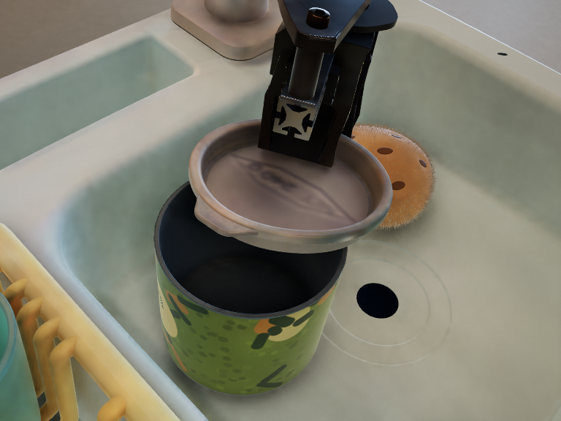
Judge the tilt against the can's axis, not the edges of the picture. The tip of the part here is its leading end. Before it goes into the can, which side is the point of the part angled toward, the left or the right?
It's angled toward the left.

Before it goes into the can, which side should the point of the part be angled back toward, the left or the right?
It should be angled back toward the right.

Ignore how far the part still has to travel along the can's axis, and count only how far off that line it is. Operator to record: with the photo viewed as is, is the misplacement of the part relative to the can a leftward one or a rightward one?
Rightward

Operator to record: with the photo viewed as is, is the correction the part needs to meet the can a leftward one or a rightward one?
Leftward

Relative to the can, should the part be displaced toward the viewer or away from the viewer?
Toward the viewer

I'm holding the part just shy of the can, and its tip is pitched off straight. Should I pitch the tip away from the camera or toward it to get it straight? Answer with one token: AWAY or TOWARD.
AWAY

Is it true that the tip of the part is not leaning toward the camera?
No
